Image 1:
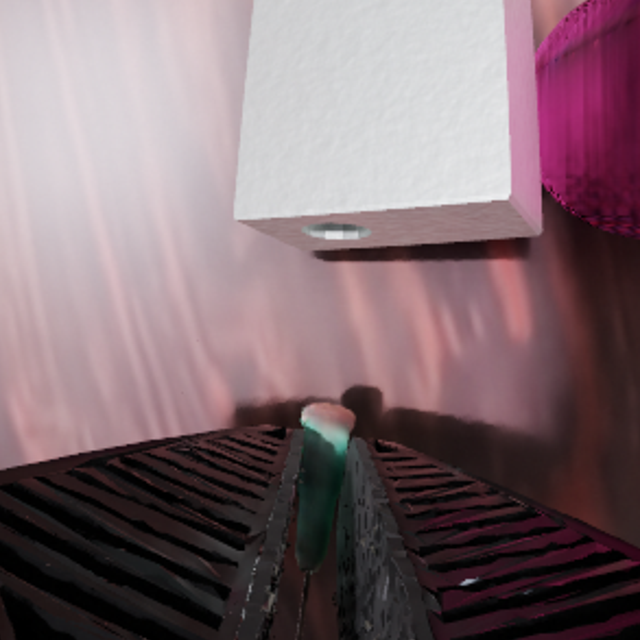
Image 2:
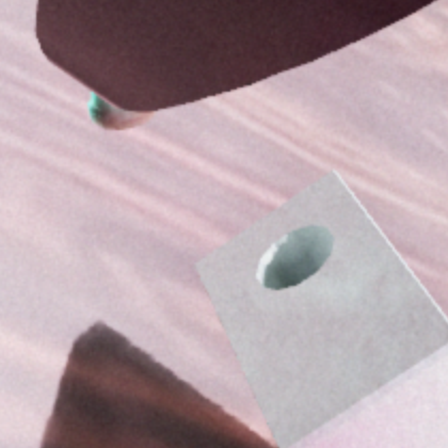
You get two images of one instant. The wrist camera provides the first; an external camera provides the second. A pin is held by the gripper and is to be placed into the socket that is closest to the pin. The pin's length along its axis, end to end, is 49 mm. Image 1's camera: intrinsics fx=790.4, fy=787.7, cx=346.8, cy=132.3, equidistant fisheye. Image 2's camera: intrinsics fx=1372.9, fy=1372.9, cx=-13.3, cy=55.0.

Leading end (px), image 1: (328, 415)
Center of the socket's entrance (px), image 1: (336, 231)
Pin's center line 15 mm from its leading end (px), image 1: (314, 524)
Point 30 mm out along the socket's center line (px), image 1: (326, 471)
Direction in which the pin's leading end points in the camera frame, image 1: [0.10, -0.68, 0.73]
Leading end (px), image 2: (123, 111)
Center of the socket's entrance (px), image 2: (294, 257)
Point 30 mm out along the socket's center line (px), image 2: (129, 38)
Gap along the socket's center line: 23 mm
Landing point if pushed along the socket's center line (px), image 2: (249, 272)
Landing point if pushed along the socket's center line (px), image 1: (336, 240)
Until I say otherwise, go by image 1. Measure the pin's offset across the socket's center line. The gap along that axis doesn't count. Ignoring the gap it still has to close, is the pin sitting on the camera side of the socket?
No
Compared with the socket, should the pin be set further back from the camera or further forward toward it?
Further forward
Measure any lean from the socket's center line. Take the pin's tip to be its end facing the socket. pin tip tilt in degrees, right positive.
4
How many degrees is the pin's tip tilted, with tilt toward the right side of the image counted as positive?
4°
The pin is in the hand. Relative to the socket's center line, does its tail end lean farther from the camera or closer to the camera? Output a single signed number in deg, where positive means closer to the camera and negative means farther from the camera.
26
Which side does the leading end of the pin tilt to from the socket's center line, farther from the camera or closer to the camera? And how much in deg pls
26° farther
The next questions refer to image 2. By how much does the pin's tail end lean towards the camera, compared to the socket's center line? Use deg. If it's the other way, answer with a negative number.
10
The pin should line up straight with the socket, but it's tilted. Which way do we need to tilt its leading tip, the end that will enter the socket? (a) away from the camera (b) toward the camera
b
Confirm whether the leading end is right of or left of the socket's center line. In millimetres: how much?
5 mm left
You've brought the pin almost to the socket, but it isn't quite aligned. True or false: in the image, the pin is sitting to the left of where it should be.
True
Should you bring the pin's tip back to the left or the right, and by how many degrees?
The right, 25°
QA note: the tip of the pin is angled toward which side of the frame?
Left
